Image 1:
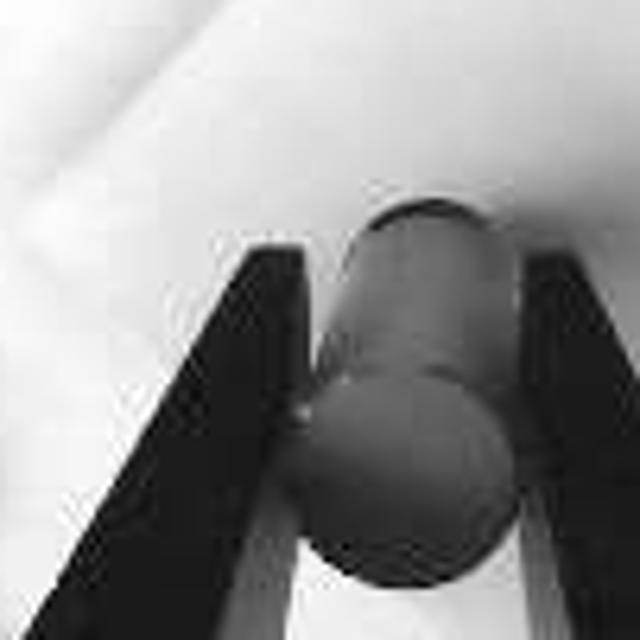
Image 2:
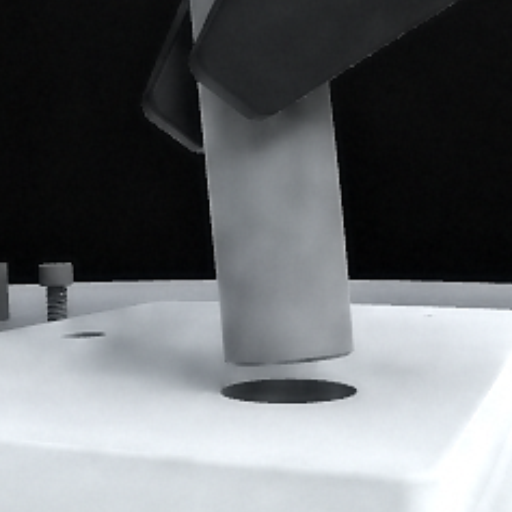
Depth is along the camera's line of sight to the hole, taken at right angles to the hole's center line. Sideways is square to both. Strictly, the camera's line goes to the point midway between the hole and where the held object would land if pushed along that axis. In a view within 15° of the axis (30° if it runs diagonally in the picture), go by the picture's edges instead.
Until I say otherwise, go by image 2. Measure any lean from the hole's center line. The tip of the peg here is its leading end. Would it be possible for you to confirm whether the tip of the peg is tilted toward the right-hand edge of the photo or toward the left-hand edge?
It is tilted toward the right-hand edge.
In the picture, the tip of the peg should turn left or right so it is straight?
left
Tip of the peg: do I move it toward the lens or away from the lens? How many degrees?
Away from the lens, 3.5°
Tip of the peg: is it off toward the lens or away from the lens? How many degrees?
Toward the lens, 3.5°
